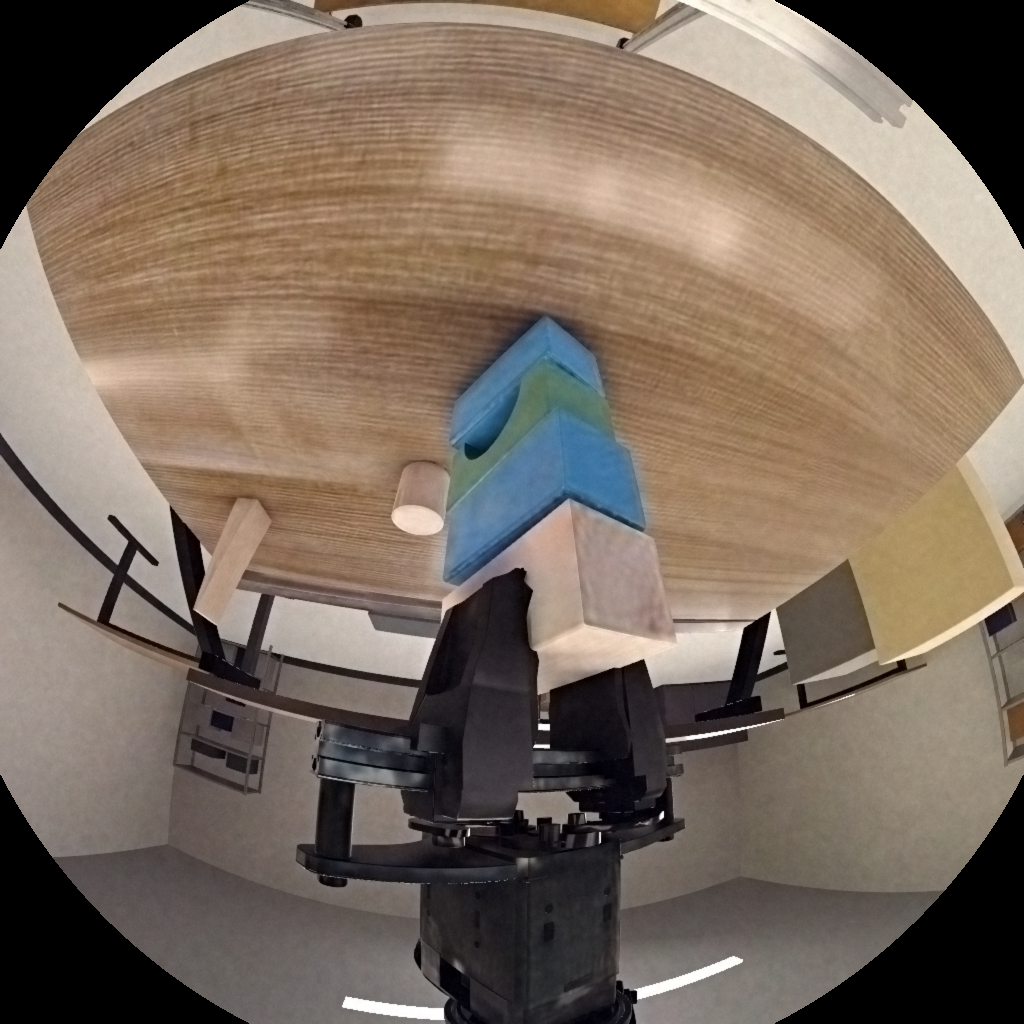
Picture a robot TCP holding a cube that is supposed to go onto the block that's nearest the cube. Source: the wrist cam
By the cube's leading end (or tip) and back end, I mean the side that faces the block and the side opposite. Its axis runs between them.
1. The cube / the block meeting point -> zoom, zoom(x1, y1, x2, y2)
zoom(390, 400, 760, 770)
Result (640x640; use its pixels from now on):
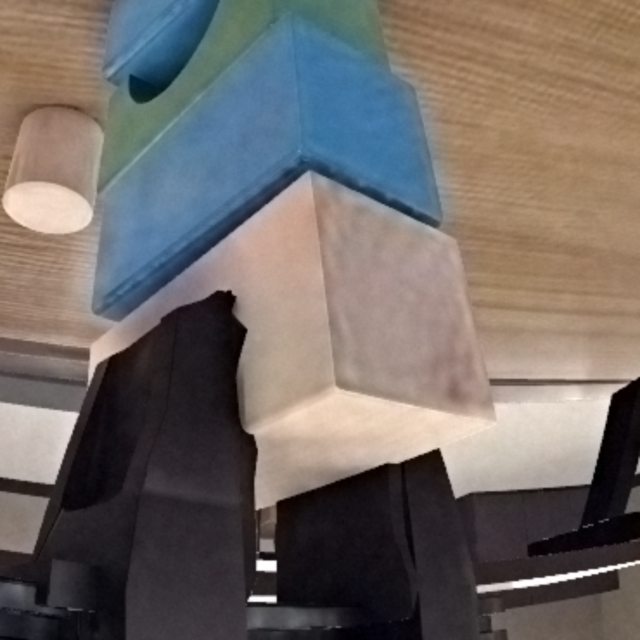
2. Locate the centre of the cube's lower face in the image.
(255, 298)
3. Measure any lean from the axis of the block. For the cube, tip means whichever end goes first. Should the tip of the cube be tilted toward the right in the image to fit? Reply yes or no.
yes
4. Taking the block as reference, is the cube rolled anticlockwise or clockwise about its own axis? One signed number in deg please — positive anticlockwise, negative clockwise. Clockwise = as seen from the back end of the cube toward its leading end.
0
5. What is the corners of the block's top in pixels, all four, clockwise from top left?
(87, 315), (303, 151), (449, 227), (214, 354)
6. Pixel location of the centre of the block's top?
(248, 278)
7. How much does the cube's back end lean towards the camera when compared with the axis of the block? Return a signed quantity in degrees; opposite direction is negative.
3
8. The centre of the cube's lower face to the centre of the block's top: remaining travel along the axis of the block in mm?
4.6 mm
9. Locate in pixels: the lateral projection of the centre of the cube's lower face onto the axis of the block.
(247, 303)
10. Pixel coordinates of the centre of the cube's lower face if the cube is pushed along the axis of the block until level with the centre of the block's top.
(255, 274)
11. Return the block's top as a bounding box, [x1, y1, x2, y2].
[87, 151, 449, 354]
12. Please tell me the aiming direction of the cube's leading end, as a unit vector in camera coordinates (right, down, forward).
[-0.01, -0.78, 0.62]
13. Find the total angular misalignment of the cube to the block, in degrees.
4°
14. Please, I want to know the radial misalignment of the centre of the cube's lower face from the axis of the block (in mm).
2.1 mm
